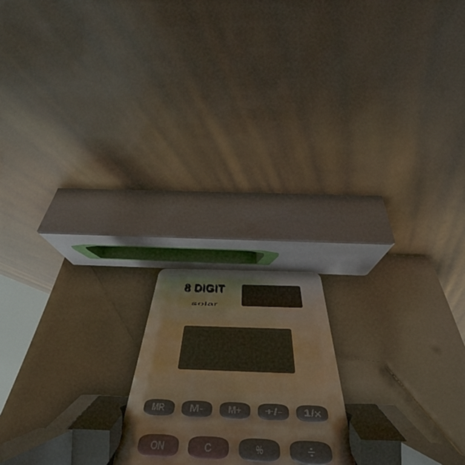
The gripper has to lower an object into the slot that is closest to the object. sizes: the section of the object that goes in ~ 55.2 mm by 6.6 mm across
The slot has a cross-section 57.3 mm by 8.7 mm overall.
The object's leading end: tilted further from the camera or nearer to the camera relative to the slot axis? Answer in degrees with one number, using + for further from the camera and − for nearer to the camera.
8
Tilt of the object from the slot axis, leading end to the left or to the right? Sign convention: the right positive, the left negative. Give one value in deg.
0
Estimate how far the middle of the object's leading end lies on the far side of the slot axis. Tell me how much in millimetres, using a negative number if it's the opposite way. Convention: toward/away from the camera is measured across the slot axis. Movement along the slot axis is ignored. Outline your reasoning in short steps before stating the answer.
Leading end at [238, 272], slot at [175, 254]
Gap along the axis ≈ 0.9 mm
Pushed straight in, it lands at [239, 270]
Its miss has a component of 9.1 px further from the camera
Scale that way ≈ 1.3 px/mm
Offset = 9.1 / 1.3 = 7.0 mm
Answer: 7.0
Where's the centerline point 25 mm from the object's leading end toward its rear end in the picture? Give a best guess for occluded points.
[237, 345]
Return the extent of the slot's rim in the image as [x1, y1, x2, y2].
[88, 245, 264, 263]
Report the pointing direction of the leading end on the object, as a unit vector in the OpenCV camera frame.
[0.04, -0.76, 0.65]
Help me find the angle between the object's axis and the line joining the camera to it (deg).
57
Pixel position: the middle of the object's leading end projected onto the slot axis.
[174, 257]
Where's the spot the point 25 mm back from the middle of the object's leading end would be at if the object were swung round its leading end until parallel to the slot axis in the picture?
[235, 348]
